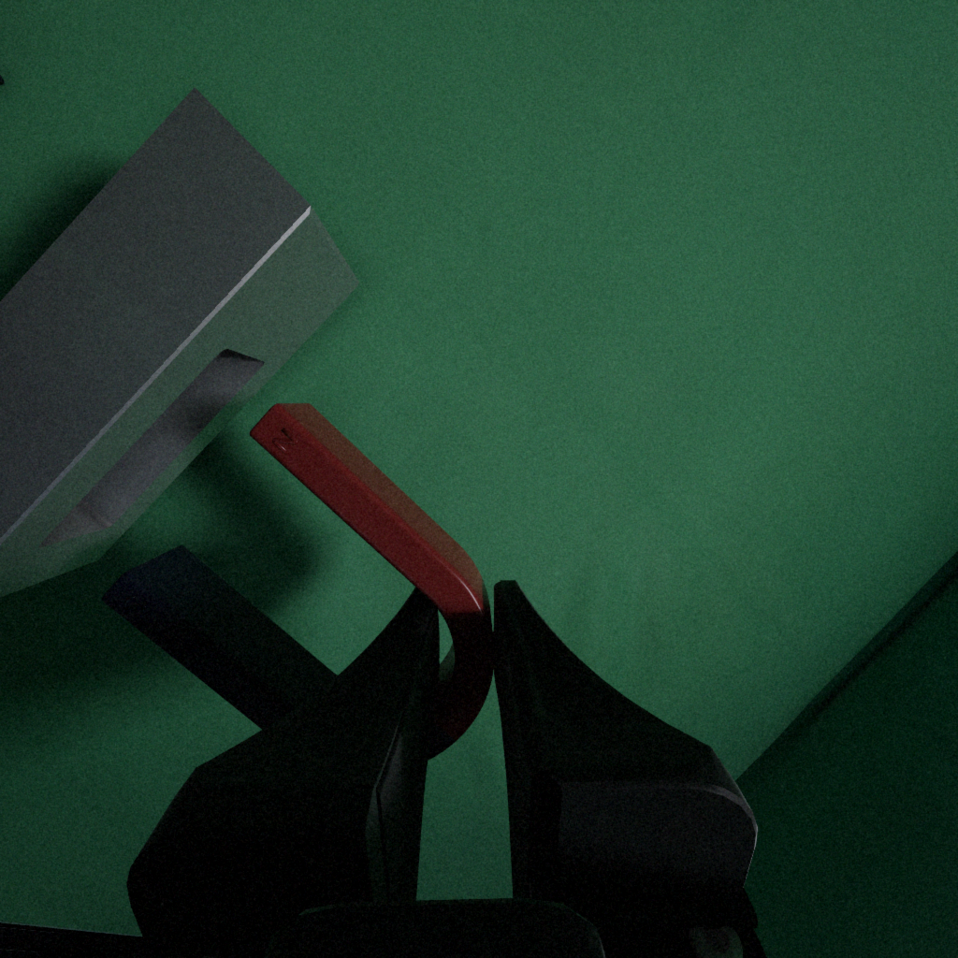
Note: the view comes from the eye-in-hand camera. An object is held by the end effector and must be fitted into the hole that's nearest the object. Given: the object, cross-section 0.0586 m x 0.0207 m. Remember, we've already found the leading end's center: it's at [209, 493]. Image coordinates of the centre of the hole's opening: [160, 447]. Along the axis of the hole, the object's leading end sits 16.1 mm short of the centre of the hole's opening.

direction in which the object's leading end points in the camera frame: [-0.71, -0.69, -0.13]
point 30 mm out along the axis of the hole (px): [260, 534]
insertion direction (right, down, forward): [-0.71, -0.69, -0.13]
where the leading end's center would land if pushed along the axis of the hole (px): [153, 444]
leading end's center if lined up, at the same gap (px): [215, 494]
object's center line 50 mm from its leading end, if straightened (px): [371, 634]

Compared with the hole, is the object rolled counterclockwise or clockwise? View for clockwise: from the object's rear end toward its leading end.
counterclockwise

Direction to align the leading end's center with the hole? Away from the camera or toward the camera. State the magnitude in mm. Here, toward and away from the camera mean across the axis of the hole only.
away, 4 mm

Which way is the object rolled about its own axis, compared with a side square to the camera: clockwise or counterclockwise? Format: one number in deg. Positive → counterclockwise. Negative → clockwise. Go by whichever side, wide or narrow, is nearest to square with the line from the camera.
29

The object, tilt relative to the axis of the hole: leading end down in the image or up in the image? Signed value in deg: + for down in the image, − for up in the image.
0
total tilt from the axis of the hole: 0°
